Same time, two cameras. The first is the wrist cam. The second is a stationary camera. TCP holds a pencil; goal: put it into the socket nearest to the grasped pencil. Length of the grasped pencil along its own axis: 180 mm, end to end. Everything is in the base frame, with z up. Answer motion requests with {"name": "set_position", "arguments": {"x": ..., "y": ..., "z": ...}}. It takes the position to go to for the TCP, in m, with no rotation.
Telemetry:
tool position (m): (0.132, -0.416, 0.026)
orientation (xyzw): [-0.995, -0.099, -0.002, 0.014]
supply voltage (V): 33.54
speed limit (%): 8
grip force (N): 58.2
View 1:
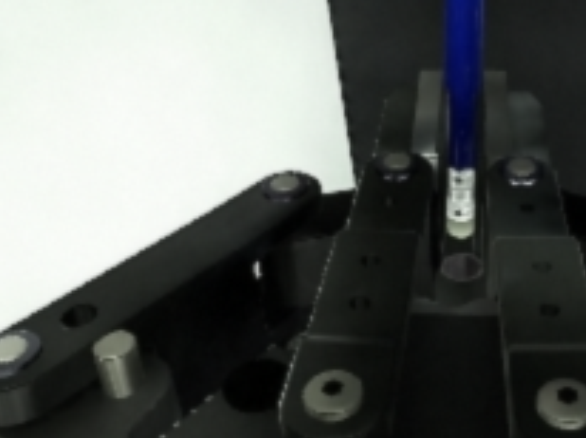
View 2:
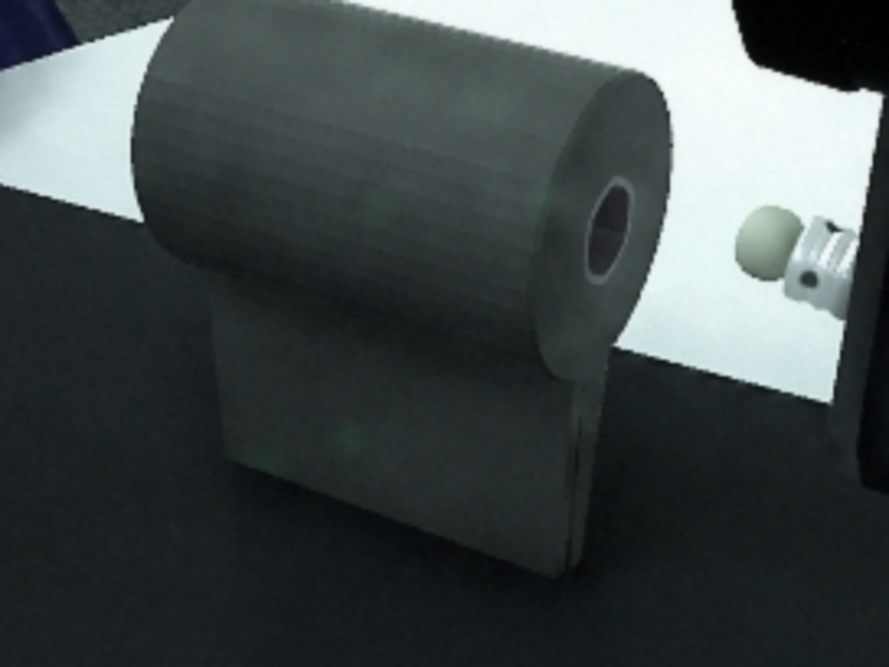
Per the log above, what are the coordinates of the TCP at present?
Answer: (0.132, -0.416, 0.026)
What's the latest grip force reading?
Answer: 58.2 N
